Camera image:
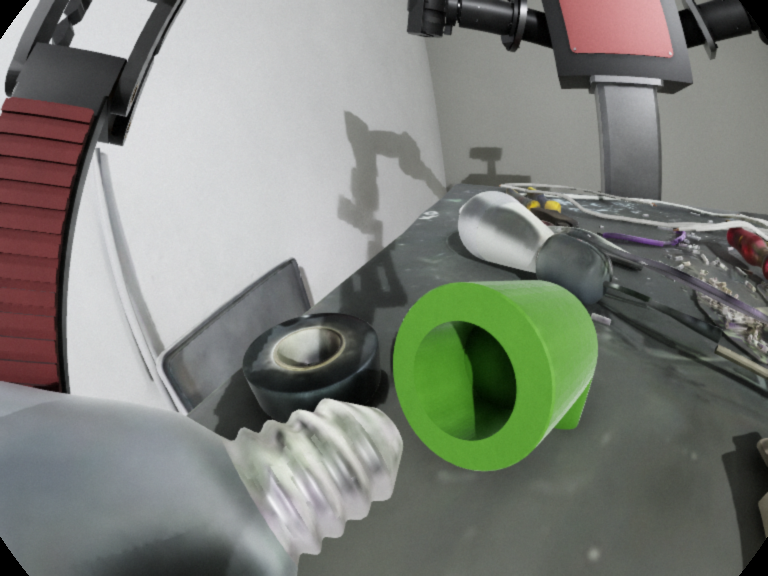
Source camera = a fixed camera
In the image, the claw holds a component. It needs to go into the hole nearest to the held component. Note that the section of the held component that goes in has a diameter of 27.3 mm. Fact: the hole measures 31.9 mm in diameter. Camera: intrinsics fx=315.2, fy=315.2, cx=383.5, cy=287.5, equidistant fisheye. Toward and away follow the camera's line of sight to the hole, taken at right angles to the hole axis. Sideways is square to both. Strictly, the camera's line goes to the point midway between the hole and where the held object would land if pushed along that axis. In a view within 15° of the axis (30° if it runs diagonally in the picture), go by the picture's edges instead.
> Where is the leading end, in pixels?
x=389, y=428
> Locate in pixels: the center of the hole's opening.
x=459, y=382
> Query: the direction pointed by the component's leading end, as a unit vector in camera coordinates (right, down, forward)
[0.76, -0.25, 0.60]
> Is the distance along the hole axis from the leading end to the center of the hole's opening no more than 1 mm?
no
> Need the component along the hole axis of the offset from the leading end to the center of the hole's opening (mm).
34.6
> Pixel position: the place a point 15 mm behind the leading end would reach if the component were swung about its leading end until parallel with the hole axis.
x=293, y=461
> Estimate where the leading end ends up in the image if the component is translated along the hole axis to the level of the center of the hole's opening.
x=505, y=373
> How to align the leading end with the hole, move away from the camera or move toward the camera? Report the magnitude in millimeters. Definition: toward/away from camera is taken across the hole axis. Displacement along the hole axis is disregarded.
13.5 mm away
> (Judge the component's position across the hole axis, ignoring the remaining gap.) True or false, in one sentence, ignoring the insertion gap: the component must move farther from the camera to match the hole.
True, it must move farther from the camera.
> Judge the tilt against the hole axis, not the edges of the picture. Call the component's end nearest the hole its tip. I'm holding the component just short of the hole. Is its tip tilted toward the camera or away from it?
Toward the camera.
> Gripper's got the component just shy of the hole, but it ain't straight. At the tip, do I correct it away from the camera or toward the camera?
Away
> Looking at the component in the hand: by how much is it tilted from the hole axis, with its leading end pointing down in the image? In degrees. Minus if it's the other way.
-9.6
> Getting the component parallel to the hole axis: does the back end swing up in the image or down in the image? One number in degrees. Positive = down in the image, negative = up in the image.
-9.6
